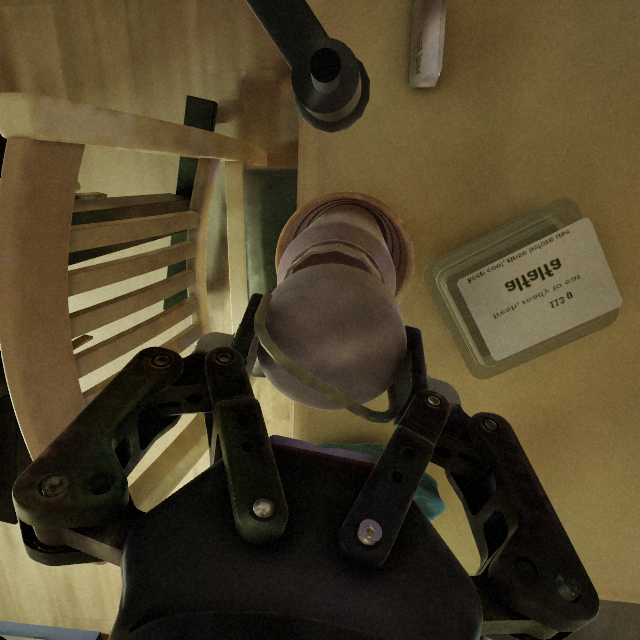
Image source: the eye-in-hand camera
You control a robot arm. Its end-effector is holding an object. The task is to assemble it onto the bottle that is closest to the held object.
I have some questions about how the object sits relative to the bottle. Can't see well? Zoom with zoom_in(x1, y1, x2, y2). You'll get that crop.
zoom_in(190, 180, 470, 460)
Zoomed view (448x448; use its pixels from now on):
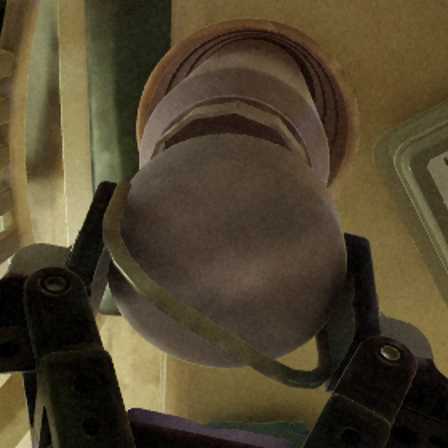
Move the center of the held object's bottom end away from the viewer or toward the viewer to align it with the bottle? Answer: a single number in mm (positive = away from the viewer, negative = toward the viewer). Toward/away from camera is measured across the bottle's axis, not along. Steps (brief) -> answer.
Leading end at (227, 239), bottle at (225, 193)
Gap along the axis ≈ 36.9 mm
Pushed straight on, it lands at (234, 202)
Its miss has a component of 6.3 px away from the viewer
Scale that way ≈ 3.08 px/mm
Offset = 6.3 / 3.08 = 2.0 mm
=> -2.0
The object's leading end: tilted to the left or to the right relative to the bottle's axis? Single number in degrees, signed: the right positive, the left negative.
-3
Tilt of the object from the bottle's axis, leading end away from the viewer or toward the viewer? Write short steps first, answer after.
If it were straight, the object would be seen about 19° from end-on
It's seen about 28° from end-on
Its rear end leans 28 - 19 = 9° away from the viewer, so its leading end points toward the viewer
=> toward
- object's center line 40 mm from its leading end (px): (220, 326)
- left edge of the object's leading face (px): (116, 217)
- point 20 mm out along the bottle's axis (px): (221, 211)
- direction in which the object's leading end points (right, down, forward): [0.06, -0.45, 0.89]
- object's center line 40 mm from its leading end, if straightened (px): (215, 298)
